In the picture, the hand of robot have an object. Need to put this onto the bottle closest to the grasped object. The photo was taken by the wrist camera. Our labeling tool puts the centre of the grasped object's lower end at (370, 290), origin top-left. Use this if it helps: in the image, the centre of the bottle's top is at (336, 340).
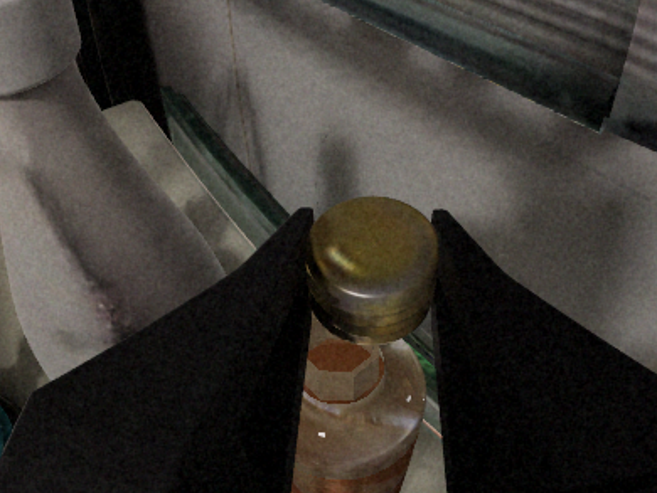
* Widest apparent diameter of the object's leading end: 124 px
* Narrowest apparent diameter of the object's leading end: 103 px
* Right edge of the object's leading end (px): (431, 288)
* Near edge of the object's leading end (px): (372, 345)
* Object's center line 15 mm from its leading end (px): (371, 251)
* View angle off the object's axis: 30°
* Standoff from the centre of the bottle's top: 17 mm
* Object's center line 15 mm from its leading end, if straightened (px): (371, 246)
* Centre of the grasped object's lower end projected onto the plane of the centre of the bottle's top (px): (369, 331)
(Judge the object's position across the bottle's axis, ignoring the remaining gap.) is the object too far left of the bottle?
no
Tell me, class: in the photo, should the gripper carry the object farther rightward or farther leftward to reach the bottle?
It should carry it farther leftward.
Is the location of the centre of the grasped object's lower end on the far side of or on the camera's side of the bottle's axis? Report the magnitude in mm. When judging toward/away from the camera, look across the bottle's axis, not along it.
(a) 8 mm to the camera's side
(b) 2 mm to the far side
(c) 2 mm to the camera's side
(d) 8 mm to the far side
b
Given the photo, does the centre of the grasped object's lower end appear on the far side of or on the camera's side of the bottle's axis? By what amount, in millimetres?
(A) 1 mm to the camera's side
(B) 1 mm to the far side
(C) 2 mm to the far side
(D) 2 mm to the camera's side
C
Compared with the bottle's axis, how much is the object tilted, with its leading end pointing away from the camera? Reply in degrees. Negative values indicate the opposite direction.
5
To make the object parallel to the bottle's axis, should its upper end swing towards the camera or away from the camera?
Away
